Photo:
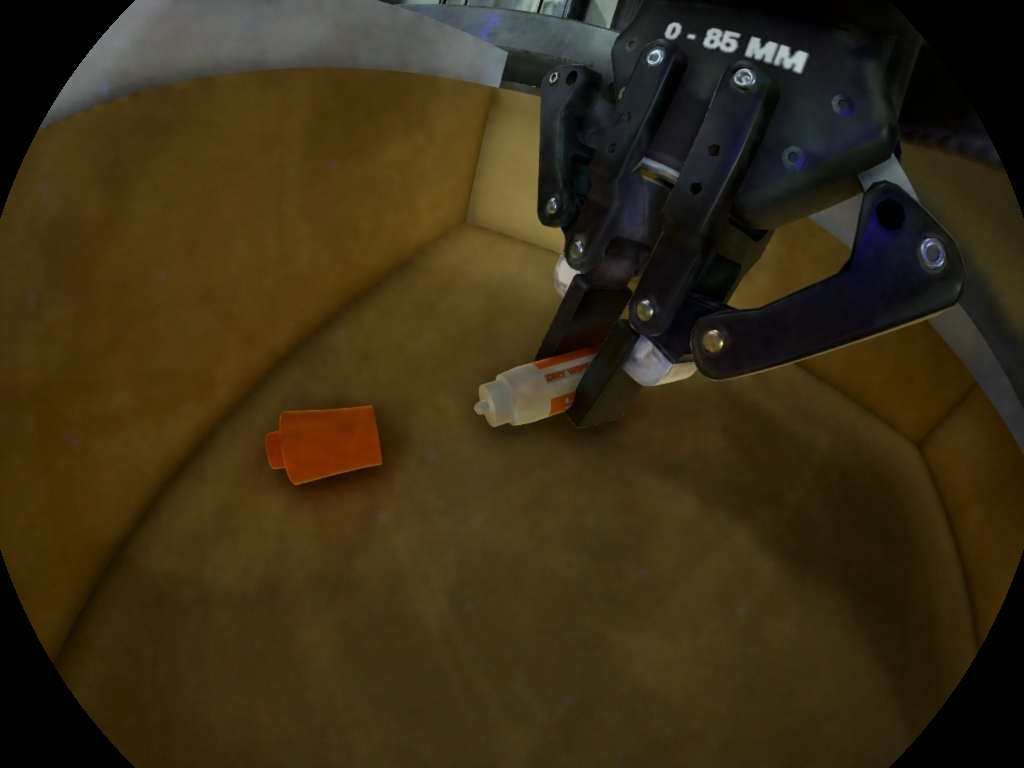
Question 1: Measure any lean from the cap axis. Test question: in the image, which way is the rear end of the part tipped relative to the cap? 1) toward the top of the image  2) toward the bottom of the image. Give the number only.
1
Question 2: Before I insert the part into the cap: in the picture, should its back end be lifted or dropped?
Dropped
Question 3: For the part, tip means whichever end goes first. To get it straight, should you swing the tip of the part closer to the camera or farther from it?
closer
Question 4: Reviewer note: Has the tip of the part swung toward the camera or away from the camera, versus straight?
The tip has swung 5° away from the camera.
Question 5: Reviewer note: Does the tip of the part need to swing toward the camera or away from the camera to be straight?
The tip needs to swing 5° toward the camera.
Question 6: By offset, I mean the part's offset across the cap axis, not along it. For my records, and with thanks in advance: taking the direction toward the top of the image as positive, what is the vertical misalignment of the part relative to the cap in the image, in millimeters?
+2.4 mm
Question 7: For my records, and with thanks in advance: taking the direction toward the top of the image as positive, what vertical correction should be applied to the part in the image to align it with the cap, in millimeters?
-2.4 mm
